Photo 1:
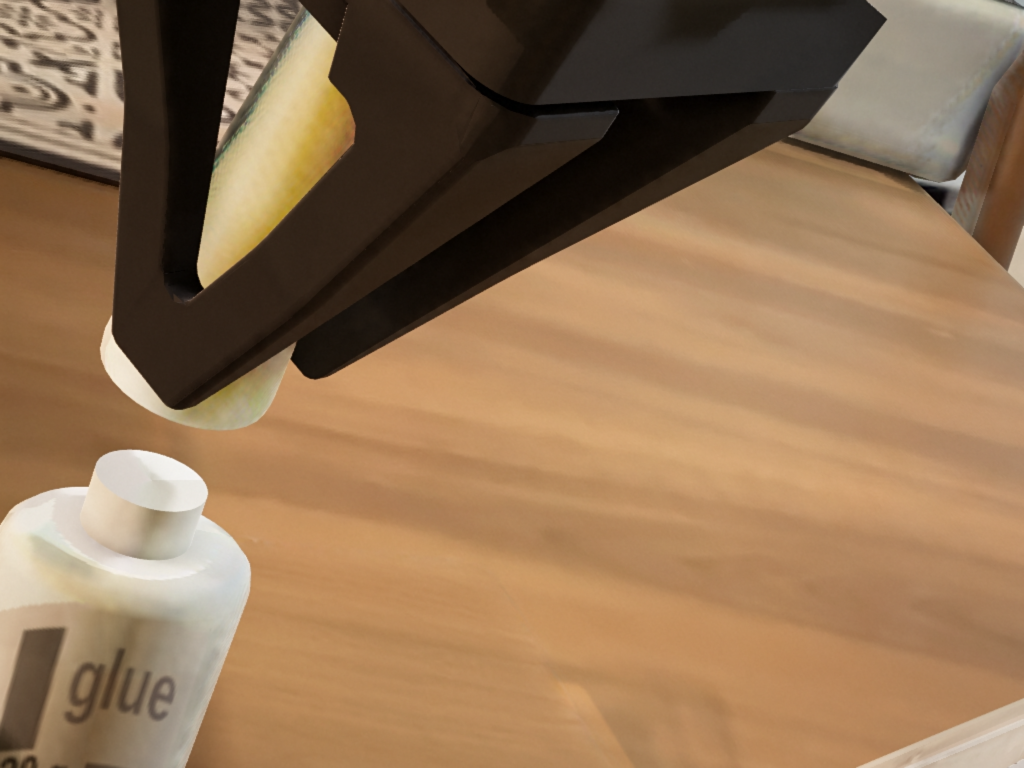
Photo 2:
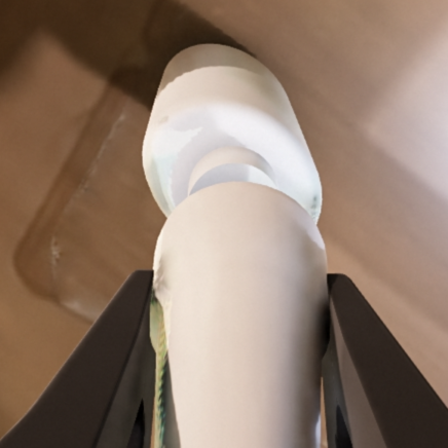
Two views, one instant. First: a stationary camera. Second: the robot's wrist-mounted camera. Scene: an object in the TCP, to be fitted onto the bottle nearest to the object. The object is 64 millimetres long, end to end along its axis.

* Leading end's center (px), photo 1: [185, 374]
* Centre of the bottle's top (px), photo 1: [152, 480]
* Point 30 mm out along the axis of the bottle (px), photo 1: [215, 287]
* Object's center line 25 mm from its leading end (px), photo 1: [253, 225]
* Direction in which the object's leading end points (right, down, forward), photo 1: [-0.43, 0.75, 0.50]
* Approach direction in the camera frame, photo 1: [-0.34, 0.86, 0.38]
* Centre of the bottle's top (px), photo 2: [234, 208]
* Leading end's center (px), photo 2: [240, 253]
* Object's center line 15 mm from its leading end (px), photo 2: [238, 332]
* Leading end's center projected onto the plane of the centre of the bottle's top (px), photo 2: [237, 205]
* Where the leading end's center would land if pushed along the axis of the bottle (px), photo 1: [151, 477]
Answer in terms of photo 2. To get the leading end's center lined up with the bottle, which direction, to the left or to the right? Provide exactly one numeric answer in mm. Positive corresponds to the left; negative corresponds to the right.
+0.5
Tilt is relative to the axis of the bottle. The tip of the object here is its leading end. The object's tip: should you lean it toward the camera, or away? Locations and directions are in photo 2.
away
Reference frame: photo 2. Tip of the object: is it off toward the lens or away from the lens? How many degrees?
Toward the lens, 9°
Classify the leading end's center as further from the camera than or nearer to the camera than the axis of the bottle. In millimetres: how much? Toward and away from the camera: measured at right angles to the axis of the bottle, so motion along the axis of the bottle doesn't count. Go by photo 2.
0.6 mm nearer
